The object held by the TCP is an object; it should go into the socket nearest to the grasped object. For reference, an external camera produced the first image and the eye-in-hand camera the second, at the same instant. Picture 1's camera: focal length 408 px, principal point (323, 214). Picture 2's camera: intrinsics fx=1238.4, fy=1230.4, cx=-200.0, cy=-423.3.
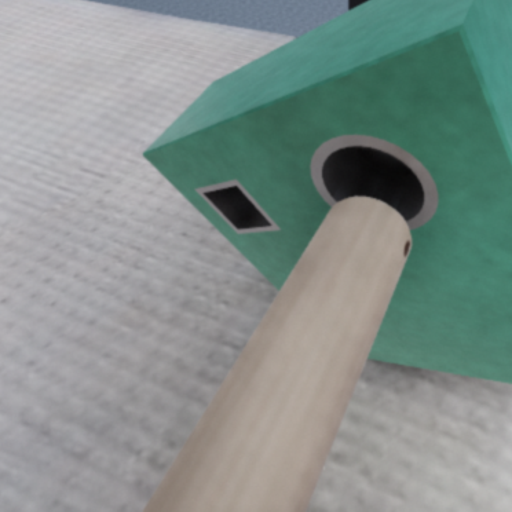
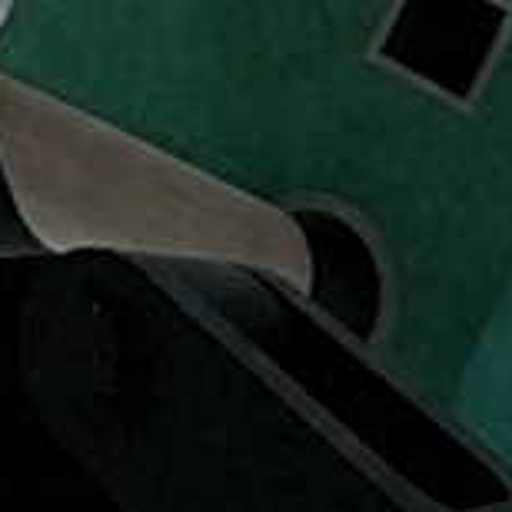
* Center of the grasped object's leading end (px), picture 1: (372, 225)
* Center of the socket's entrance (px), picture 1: (371, 188)
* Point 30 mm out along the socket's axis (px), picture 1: (309, 317)
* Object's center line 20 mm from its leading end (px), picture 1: (330, 308)
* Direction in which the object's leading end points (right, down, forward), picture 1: [0.42, -0.66, 0.62]
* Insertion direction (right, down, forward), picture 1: [0.40, -0.73, 0.55]
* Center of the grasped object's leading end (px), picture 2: (264, 265)
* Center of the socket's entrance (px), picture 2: (311, 284)
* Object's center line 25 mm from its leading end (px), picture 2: (178, 228)
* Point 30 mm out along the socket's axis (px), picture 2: (199, 223)
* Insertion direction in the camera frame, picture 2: [0.72, 0.55, 0.43]
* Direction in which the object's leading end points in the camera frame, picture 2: [0.69, 0.51, 0.52]
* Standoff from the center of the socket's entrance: 7.3 mm
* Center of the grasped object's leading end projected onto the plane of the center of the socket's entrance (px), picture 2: (290, 279)
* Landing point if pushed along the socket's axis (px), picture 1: (383, 198)
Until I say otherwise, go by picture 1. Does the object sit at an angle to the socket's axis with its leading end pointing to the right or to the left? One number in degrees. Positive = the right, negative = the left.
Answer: 2.3
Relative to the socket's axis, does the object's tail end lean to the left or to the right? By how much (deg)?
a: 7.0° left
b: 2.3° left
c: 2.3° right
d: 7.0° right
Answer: b
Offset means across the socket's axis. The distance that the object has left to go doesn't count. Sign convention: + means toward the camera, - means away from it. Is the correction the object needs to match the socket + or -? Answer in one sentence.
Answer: The correction is +.
